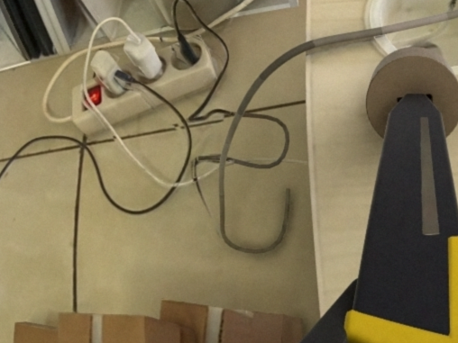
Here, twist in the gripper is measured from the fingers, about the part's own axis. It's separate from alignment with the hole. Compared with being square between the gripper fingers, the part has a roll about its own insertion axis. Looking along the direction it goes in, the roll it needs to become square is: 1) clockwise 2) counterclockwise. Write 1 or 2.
2
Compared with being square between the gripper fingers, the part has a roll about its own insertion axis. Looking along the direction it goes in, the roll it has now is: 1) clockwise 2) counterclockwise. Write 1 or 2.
1
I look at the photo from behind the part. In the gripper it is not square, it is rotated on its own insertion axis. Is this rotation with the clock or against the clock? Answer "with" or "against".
with
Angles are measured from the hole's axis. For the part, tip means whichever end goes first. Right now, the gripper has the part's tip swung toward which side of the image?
Right
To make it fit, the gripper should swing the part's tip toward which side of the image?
Left
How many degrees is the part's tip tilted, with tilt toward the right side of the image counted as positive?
2°
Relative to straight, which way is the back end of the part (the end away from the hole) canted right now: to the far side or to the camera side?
Far side
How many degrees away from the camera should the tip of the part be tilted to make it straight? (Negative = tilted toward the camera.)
6°
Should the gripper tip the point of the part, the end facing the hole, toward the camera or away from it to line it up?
Away from it
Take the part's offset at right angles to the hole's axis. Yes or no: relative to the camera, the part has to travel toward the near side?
No
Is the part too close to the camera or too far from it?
Too close
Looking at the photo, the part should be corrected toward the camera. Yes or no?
No
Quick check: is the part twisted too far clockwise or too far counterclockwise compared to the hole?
clockwise
